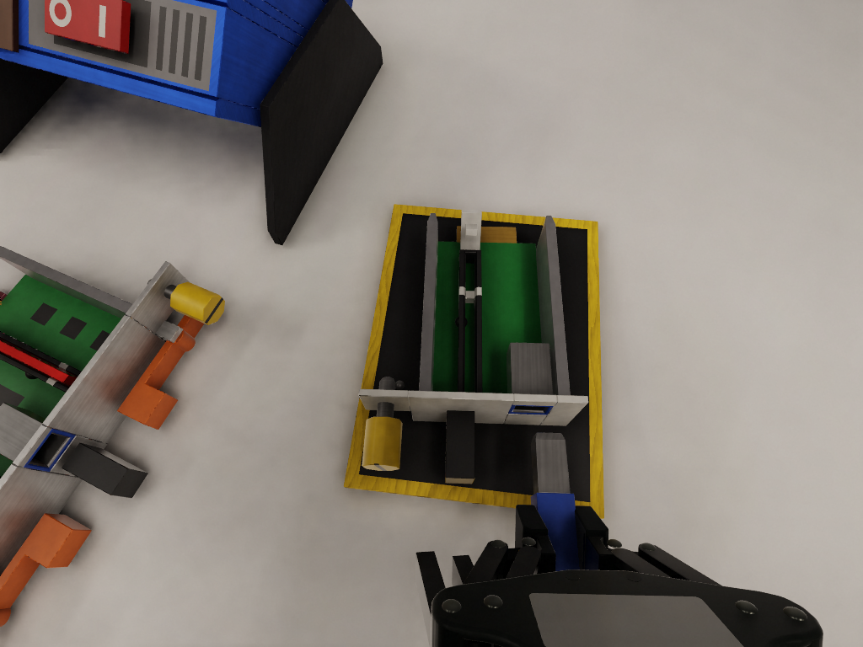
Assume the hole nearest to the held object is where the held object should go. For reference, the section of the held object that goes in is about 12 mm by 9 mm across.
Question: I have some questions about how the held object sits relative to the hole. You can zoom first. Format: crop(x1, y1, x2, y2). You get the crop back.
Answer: crop(440, 400, 630, 590)
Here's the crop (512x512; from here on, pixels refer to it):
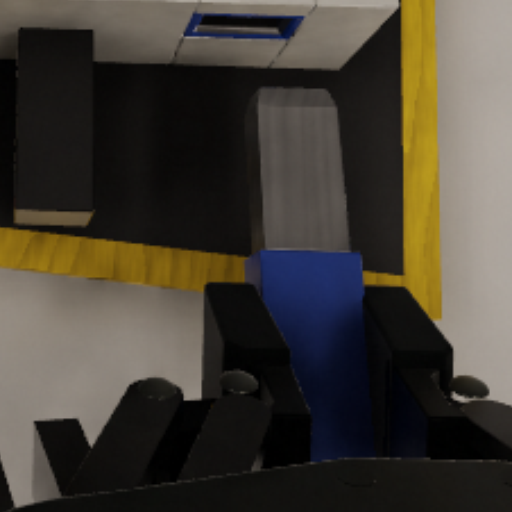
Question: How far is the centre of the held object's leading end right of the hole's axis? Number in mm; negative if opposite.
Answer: 6.2
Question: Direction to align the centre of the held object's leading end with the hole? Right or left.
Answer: Left
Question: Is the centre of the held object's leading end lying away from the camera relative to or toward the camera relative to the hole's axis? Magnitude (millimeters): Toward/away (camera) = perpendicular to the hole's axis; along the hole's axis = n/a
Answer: Toward, 3.3 mm
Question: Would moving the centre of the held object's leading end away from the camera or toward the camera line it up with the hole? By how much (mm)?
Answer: Away, 3.3 mm
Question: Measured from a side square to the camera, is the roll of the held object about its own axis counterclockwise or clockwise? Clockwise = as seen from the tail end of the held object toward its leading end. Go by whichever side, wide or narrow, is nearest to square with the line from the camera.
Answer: Clockwise
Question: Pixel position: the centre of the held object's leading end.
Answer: [288, 93]
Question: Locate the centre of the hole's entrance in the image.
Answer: [243, 27]
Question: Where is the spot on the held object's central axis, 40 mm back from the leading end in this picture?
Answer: [310, 387]
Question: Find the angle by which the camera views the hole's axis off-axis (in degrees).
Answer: 74.5 deg
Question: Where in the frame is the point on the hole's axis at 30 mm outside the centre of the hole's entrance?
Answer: [253, 228]
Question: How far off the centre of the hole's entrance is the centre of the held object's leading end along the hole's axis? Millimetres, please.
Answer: 11.1 mm
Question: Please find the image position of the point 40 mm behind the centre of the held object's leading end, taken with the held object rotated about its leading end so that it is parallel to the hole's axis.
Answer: [307, 387]
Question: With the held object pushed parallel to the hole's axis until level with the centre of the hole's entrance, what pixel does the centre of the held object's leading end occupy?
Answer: [283, 20]
